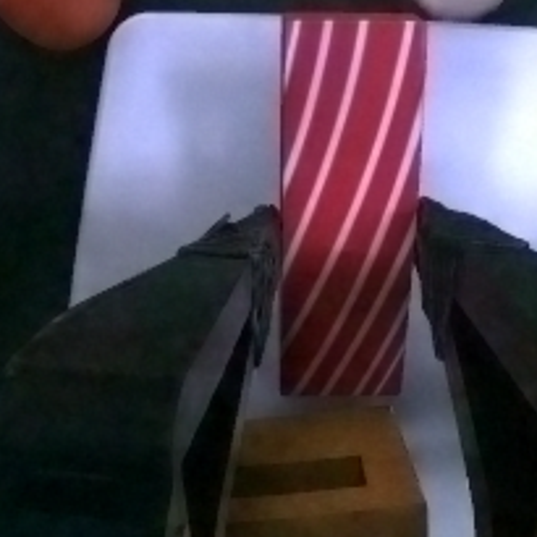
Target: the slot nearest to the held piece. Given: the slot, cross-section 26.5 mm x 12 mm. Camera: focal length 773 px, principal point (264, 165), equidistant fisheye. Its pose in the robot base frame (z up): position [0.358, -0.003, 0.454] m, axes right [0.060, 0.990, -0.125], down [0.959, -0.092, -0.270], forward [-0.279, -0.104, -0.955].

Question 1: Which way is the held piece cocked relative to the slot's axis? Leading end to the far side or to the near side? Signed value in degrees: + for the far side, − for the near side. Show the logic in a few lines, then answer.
If it were straight, the held piece would be seen about 68° from end-on
It's seen about 55° from end-on
Its rear end leans 68 - 55 = 13° to the near side, so its leading end points to the far side
Answer: 13
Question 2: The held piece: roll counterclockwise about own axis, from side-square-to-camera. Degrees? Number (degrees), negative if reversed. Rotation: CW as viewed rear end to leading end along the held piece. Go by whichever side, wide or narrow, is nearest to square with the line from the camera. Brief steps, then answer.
Across its leading end, its midline runs from (278, 386) to (396, 382)
Square to the camera, that would run from (278, 380) to (397, 387)
So it's rolled about 9° counterclockwise
Answer: 9
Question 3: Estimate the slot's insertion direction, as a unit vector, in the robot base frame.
[0.93, 0.00, -0.37]
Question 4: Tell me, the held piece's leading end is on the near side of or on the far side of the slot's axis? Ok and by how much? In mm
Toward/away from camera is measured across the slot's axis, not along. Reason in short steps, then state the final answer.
Leading end at (338, 384), slot at (290, 477)
Gap along the axis ≈ 6.2 mm
Pushed straight in, it lands at (340, 411)
Its miss has a component of 61.0 px to the far side
Scale that way ≈ 2.24 px/mm
Offset = 61.0 / 2.24 = 27.2 mm
Answer: 27.2 mm to the far side
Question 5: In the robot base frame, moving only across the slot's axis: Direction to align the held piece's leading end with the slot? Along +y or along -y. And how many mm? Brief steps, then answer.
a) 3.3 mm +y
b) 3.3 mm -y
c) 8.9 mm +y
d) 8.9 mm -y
Move right ≈ -10.8 mm, along [-0.03, 1.00, -0.07]
Move to the far side ≈ -27.2 mm, along [-0.37, -0.07, -0.92]
y: -10.8 × 1.0 + -27.2 × -0.07 = -8.9 mm
Answer: d
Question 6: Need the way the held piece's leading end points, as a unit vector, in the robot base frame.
[0.82, -0.13, -0.56]
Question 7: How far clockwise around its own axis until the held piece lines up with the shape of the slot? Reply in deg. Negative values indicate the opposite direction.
2
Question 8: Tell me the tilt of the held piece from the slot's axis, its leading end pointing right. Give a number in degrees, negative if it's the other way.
-6
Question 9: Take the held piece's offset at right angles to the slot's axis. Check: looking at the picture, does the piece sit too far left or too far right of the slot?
Too far right
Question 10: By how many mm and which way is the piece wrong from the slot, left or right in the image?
10.8 mm right
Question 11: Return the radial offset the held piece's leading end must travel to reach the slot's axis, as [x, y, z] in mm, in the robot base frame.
[10.4, -8.8, 25.9]
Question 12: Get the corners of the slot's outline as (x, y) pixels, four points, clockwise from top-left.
(218, 468), (360, 454), (367, 485), (214, 499)
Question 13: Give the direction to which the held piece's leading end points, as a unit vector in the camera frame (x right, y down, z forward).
[0.00, 0.95, 0.32]
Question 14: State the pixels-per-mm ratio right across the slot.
5.6
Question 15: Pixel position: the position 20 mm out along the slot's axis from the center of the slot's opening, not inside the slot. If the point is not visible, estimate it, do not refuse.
(279, 376)
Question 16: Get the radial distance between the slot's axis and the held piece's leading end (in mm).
29.3
